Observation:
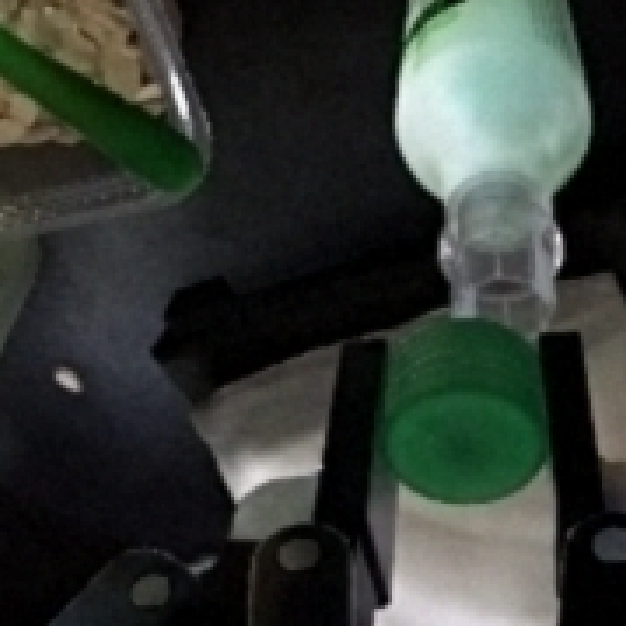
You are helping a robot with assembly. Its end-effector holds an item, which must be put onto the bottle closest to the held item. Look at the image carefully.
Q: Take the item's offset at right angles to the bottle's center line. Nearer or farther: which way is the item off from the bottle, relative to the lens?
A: Nearer
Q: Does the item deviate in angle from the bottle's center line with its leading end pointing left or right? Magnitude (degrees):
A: Right, 1 degree
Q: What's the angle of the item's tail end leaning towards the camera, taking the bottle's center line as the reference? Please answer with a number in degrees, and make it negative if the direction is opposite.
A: 9
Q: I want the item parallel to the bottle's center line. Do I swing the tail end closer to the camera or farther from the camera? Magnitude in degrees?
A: Farther, 9 degrees
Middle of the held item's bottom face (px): (465, 375)
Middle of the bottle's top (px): (503, 312)
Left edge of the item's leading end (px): (387, 376)
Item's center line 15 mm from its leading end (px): (464, 437)
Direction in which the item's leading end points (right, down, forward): [-0.01, -0.43, 0.90]
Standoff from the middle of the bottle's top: 27.7 mm
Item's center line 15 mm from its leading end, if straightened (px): (466, 448)
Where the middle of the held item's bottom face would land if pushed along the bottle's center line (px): (464, 262)
